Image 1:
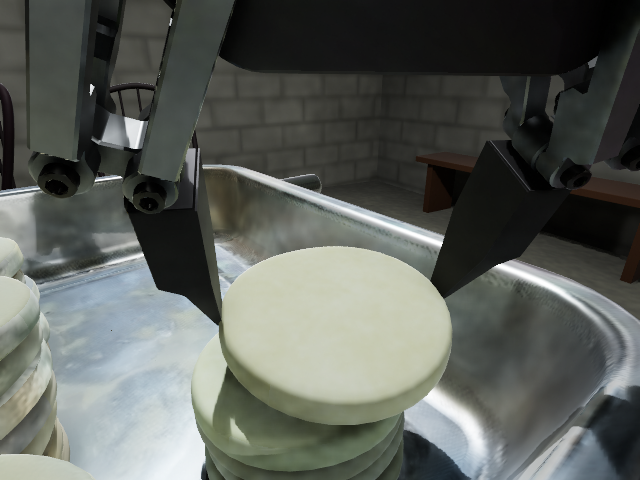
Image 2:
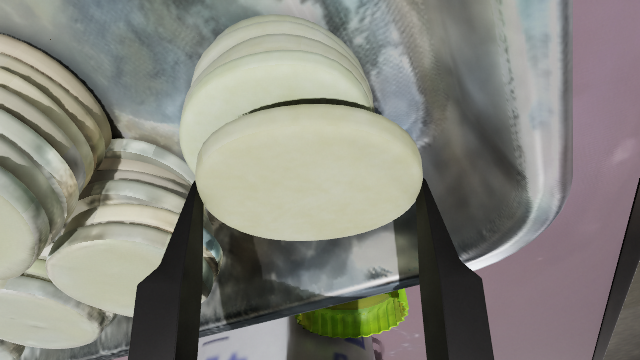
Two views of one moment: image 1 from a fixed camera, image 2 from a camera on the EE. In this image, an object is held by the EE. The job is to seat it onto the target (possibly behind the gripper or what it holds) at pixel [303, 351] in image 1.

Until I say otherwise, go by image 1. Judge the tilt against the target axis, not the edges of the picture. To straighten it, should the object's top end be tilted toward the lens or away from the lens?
Away from the lens, 10 degrees.
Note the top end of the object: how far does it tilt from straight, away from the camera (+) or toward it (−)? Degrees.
-10°
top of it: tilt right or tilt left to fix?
left
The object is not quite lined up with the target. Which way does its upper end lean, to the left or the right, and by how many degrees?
To the right, 3°
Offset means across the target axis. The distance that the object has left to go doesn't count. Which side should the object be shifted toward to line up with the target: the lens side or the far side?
the lens side
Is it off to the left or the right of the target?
right
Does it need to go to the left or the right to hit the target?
left
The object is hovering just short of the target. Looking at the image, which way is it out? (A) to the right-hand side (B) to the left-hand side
A
